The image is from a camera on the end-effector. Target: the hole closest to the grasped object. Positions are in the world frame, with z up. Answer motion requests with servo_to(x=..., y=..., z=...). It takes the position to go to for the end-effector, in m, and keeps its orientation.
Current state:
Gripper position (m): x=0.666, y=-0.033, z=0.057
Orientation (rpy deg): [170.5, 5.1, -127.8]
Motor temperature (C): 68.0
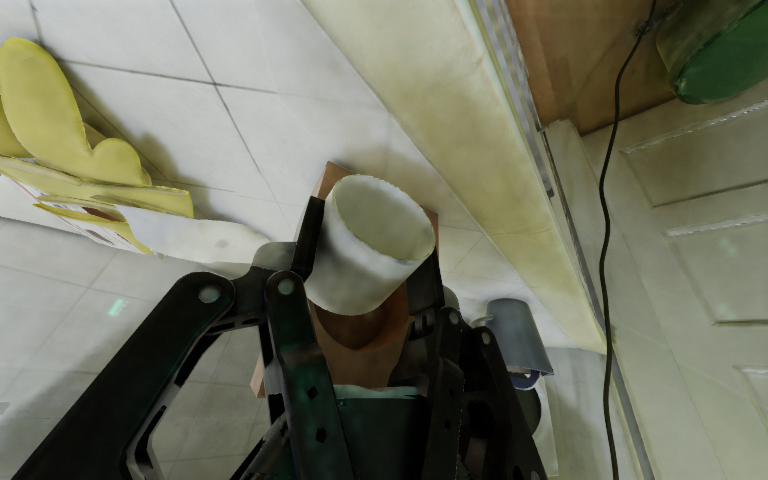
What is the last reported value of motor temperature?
68.0 C
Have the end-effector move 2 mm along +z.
servo_to(x=0.666, y=-0.033, z=0.059)
